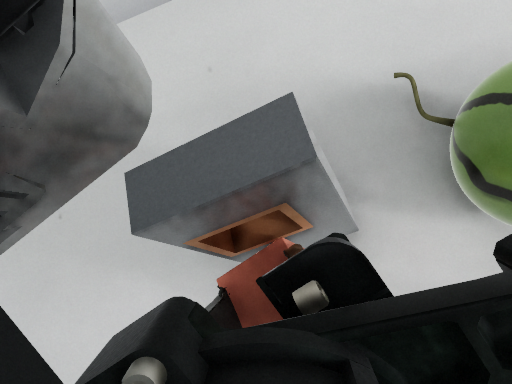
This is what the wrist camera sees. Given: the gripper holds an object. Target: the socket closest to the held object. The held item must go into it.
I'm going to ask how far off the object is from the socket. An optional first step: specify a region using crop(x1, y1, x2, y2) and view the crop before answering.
crop(160, 150, 350, 340)
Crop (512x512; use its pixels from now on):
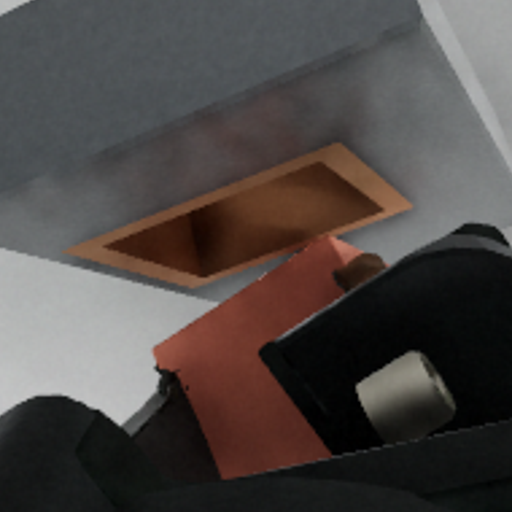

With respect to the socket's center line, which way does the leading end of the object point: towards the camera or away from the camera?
Away

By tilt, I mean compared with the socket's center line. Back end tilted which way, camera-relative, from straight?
Toward the camera.

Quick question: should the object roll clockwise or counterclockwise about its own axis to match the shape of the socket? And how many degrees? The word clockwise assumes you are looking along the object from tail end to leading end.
Clockwise, 2°

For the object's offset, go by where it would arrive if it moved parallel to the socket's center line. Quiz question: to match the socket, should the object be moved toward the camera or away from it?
Toward it

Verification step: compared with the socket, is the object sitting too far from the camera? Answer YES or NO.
YES

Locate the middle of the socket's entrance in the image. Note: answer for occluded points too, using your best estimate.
(253, 227)

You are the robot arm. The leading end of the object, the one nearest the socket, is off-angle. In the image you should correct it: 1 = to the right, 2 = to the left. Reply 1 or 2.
1

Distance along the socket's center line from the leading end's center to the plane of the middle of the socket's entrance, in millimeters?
9.9 mm

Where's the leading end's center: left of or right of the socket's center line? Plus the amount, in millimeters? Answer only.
Right, 0.7 mm

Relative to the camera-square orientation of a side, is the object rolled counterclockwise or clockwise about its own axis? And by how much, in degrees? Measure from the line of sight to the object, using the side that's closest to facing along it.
Counterclockwise, 17°

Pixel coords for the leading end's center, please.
(278, 302)

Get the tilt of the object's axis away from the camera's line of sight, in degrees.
74°

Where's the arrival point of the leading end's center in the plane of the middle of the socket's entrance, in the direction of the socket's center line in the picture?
(263, 248)
